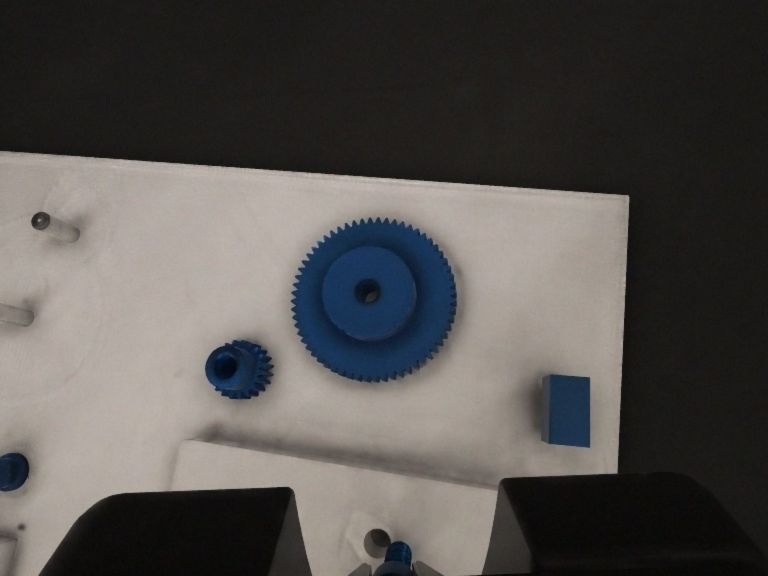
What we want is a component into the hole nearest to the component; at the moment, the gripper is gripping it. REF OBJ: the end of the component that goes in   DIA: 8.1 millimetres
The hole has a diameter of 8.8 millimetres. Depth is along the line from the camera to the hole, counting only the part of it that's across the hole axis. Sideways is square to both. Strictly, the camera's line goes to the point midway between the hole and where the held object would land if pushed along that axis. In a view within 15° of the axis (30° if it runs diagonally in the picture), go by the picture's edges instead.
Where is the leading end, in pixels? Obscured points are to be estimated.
(399, 553)
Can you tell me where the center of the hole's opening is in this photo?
(377, 543)
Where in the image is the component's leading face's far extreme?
(393, 565)
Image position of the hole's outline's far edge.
(370, 556)
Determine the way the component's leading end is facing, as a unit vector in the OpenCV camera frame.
[0.10, 0.09, 0.99]
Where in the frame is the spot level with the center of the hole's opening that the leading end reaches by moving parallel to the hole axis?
(400, 551)
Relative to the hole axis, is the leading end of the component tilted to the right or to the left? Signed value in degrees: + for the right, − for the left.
-6
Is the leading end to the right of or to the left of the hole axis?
Right
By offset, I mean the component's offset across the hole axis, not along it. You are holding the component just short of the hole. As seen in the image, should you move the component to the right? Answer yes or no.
No
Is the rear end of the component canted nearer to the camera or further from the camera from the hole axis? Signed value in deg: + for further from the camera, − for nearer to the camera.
6
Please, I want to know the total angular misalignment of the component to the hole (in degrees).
8°
